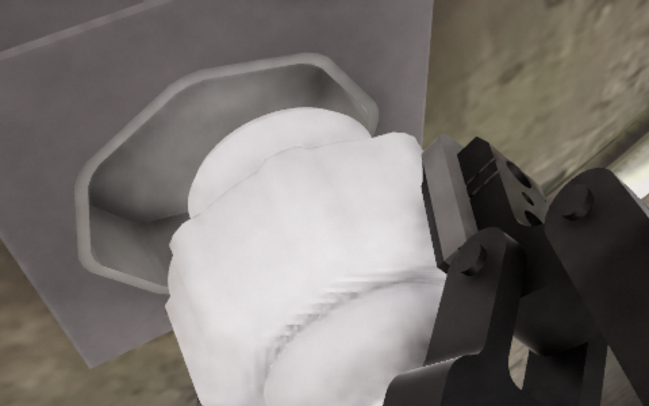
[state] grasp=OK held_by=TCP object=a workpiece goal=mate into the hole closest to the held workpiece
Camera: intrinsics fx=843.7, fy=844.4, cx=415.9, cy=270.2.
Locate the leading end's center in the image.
(280, 174)
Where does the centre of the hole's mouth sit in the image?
(236, 185)
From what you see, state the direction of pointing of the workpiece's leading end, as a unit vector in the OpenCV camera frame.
[-0.43, -0.77, 0.47]
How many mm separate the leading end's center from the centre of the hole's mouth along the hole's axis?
6.0 mm
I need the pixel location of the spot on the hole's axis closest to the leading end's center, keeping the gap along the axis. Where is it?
(247, 204)
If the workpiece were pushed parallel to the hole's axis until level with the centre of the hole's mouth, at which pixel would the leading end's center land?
(268, 155)
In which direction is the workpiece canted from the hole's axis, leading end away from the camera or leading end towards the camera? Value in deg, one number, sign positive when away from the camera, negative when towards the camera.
2.5
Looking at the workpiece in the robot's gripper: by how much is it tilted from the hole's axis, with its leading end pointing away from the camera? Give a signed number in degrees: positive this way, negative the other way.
2.5
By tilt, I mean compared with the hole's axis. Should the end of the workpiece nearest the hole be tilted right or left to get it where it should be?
left
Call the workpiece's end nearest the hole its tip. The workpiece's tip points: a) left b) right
b
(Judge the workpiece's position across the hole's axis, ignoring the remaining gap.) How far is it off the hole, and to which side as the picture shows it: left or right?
9.6 mm to the right
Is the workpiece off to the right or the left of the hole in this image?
The right
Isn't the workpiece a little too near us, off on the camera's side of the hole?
Yes
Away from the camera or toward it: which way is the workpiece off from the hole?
toward
